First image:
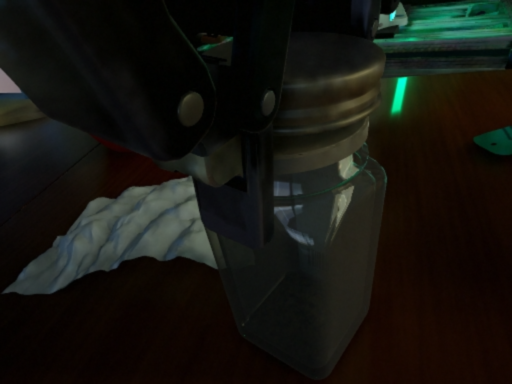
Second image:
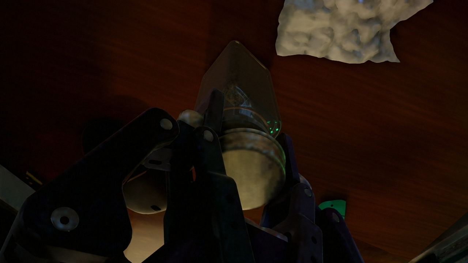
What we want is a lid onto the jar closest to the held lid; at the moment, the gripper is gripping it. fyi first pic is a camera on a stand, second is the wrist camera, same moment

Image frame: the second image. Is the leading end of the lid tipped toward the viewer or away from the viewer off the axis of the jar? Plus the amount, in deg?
5 degrees toward

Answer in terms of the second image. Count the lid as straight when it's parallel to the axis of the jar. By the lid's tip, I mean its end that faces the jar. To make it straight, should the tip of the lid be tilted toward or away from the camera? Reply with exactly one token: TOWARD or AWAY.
AWAY

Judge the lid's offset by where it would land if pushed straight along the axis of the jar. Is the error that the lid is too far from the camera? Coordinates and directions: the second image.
Yes

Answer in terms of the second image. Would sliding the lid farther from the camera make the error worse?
Yes
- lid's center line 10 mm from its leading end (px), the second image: (241, 179)
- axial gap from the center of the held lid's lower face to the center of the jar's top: 4.9 mm

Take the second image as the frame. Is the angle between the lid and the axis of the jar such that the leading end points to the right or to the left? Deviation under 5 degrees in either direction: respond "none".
none

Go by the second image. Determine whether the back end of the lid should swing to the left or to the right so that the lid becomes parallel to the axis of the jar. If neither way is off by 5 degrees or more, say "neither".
neither
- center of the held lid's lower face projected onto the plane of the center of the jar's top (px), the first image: (290, 113)
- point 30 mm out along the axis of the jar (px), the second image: (235, 199)
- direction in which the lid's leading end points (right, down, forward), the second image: [0.02, -0.63, 0.78]
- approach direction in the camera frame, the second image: [-0.03, -0.56, 0.83]
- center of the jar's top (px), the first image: (286, 120)
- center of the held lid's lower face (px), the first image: (288, 97)
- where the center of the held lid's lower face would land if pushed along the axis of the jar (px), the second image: (241, 158)
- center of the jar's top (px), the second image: (234, 155)
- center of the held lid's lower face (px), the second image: (241, 164)

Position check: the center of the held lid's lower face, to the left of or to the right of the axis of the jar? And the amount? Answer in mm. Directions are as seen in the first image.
1.2 mm right

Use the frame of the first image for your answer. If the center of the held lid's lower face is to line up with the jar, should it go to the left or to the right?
left
